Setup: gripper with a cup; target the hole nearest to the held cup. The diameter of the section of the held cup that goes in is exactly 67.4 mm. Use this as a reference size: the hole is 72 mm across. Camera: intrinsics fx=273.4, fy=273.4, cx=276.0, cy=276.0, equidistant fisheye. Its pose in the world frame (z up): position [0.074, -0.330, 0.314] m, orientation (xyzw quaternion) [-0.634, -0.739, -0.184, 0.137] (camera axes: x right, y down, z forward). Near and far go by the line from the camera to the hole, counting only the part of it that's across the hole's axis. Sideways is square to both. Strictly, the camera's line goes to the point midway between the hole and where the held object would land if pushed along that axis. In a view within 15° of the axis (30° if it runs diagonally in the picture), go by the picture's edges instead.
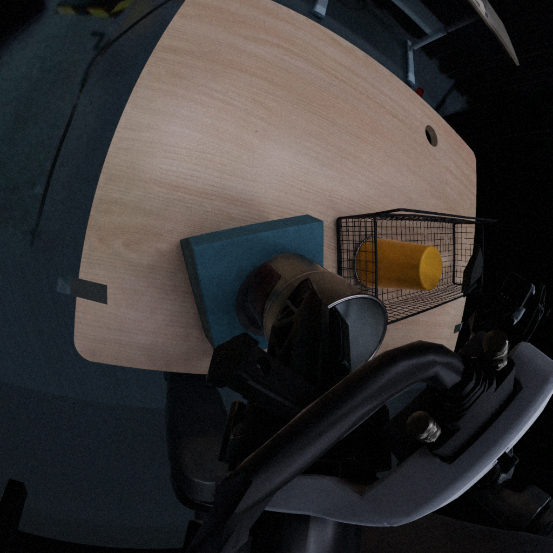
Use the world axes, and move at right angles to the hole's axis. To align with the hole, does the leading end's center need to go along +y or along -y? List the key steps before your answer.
Move right ≈ -10.8 mm, along [-0.80, 0.56, 0.22]
Move farther from the camera ≈ 20.5 mm, along [0.53, 0.82, -0.21]
y: -10.8 × 0.56 + 20.5 × 0.82 = 10.8 mm
Final answer: +y
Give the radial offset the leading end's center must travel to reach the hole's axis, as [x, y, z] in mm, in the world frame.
[19.4, 10.8, -6.7]
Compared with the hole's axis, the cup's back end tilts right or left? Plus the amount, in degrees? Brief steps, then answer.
Leading end at (284, 287)
10 mm back along its center line: (289, 293)
If it were straight, that would be at (289, 292)
The difference has a component of 0.5 px left
At about 1.23 px/mm, that's 0.5 / 1.23 = 0.4 mm
Its back end leans asin(0.4 / 10) = 2° that way, so its leading end points right
Final answer: 2 deg left
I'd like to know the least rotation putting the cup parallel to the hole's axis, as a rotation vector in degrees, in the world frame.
[-1, -2, 0]
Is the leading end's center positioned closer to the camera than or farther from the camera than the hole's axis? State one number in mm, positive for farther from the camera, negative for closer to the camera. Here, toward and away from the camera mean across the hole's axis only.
-20.5
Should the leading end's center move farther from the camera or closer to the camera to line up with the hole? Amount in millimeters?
20.5 mm farther
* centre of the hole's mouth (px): (279, 299)
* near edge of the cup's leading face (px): (261, 263)
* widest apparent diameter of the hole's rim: 76 px
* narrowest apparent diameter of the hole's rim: 60 px
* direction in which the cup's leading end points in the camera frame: [-0.39, -0.43, 0.82]
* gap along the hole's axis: 18.9 mm
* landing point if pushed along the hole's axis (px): (275, 278)
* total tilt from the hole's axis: 2 deg
